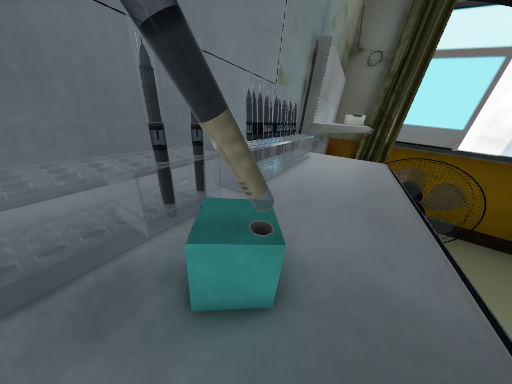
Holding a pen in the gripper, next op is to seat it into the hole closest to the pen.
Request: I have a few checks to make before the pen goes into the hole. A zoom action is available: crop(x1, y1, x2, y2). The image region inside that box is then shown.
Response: crop(220, 140, 360, 280)
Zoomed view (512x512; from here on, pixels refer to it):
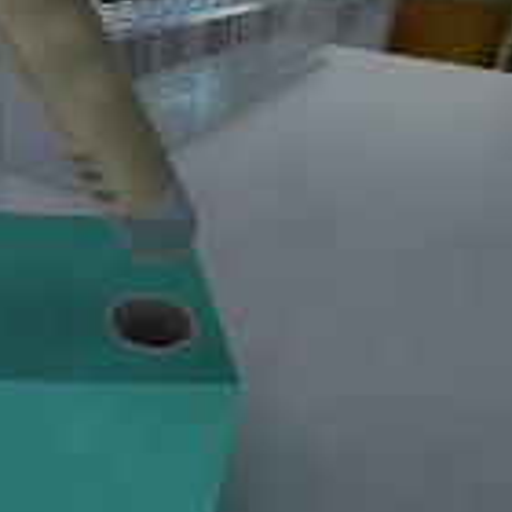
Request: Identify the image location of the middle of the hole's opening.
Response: (152, 320)
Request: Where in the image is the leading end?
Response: (166, 239)
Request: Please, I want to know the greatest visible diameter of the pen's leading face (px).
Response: 73 px
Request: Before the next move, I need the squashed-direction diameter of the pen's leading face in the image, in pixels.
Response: 52 px
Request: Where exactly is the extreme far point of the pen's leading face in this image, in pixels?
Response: (164, 213)
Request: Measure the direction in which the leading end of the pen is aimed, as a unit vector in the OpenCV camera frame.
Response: [0.38, 0.66, 0.65]
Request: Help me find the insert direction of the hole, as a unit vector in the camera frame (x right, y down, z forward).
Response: [-0.10, 0.90, 0.43]
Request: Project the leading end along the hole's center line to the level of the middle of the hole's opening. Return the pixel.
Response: (155, 317)
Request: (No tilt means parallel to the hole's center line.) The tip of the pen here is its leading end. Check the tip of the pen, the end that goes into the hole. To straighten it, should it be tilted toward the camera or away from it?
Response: Toward the camera
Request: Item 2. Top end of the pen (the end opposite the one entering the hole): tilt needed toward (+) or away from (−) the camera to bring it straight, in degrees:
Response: -23°
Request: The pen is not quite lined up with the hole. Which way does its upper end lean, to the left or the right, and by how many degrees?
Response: To the left, 25°
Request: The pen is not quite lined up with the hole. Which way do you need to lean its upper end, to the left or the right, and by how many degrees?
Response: To the right, 25°
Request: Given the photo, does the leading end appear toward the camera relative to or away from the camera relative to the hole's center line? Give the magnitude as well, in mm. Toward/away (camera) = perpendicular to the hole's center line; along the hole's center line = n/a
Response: away, 1 mm
